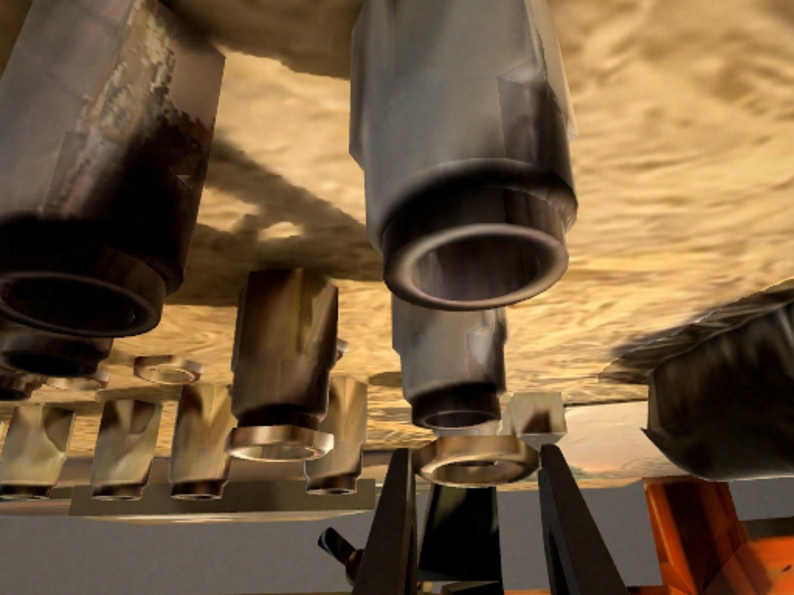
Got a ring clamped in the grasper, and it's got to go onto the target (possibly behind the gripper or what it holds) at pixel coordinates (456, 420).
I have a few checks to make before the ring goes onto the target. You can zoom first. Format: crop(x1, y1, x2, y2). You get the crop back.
crop(350, 350, 540, 540)
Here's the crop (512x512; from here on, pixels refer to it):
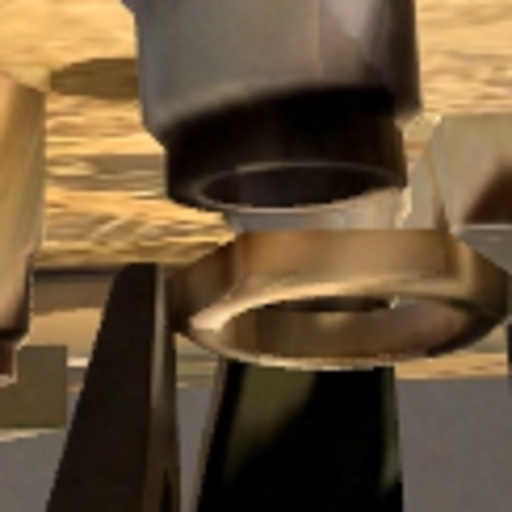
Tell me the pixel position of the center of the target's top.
[286, 189]
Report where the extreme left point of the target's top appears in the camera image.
[165, 195]
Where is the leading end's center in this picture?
[335, 280]
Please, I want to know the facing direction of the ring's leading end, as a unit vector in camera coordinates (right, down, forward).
[0.01, -0.84, 0.55]
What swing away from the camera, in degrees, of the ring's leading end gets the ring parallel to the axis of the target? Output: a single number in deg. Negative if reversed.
-7
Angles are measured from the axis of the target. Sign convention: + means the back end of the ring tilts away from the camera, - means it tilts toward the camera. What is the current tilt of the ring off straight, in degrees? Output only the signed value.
-7
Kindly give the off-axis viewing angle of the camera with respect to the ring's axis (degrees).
73°
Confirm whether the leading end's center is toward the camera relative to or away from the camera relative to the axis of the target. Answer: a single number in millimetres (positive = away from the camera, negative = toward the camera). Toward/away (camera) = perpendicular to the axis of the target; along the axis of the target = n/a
-4.7
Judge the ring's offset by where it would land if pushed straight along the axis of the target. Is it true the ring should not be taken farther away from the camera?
No
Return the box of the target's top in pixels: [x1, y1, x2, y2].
[165, 159, 408, 215]
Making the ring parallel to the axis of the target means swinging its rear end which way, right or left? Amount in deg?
Right, 1°
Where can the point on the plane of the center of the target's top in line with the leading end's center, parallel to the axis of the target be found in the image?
[327, 175]
